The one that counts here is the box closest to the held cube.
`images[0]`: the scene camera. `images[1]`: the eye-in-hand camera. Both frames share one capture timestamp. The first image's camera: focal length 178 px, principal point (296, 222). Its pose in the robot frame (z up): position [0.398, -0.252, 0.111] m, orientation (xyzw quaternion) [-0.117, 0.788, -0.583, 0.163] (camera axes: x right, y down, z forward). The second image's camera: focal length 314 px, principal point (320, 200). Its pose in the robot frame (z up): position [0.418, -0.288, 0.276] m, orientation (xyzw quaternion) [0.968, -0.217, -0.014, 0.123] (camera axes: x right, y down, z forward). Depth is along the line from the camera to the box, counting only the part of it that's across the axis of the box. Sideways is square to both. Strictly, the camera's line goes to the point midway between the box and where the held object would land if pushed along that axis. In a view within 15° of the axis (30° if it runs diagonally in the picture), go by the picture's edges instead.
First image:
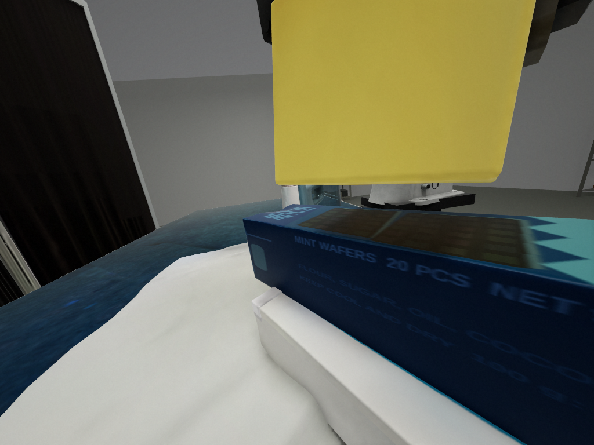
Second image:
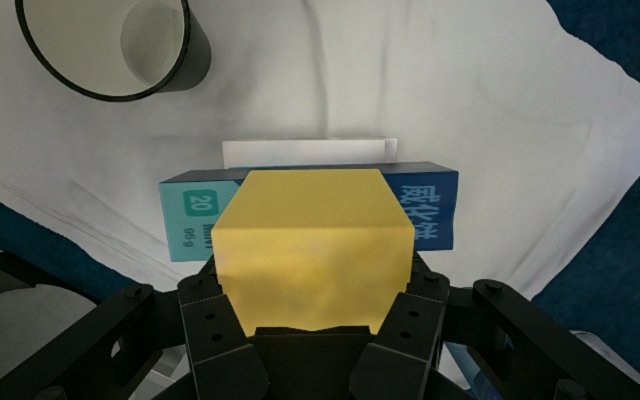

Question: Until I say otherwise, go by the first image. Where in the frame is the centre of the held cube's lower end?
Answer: (382, 183)
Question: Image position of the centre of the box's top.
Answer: (387, 221)
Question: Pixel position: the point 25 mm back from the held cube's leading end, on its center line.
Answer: (387, 124)
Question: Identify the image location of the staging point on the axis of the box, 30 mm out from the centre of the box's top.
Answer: (388, 155)
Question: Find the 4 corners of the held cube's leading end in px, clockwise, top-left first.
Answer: (274, 185), (500, 178), (495, 182), (353, 185)
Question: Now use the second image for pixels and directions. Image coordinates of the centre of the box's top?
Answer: (311, 218)
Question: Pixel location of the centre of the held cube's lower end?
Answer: (315, 226)
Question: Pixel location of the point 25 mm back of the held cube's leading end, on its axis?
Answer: (315, 248)
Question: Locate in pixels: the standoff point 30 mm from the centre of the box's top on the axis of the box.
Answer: (311, 234)
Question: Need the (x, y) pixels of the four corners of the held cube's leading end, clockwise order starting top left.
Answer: (249, 169), (378, 168), (371, 276), (260, 277)
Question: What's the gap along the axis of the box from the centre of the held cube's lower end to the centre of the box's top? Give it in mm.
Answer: 17.9 mm
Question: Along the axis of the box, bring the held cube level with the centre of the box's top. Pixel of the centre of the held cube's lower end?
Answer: (314, 217)
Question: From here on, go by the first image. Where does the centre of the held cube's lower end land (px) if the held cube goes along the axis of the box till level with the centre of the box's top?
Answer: (382, 221)
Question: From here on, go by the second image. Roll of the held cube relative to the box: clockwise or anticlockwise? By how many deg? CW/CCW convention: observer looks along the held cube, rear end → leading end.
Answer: 1 degree clockwise
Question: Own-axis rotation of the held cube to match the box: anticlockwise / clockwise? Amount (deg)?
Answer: 1 degree anticlockwise
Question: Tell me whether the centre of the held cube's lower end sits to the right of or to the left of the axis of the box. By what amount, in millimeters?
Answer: 2.2 mm right
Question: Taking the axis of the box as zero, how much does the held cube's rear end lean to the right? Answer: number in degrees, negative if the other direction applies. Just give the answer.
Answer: -1
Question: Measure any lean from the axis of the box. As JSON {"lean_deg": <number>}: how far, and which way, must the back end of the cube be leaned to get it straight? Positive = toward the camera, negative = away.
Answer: {"lean_deg": 8}
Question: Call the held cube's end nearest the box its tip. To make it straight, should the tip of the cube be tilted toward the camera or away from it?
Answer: The tip should be tilted 8° away from the camera.
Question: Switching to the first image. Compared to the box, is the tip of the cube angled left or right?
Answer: Left.
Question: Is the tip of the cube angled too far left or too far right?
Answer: Too far left
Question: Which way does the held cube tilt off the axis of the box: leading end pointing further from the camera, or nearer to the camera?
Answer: nearer
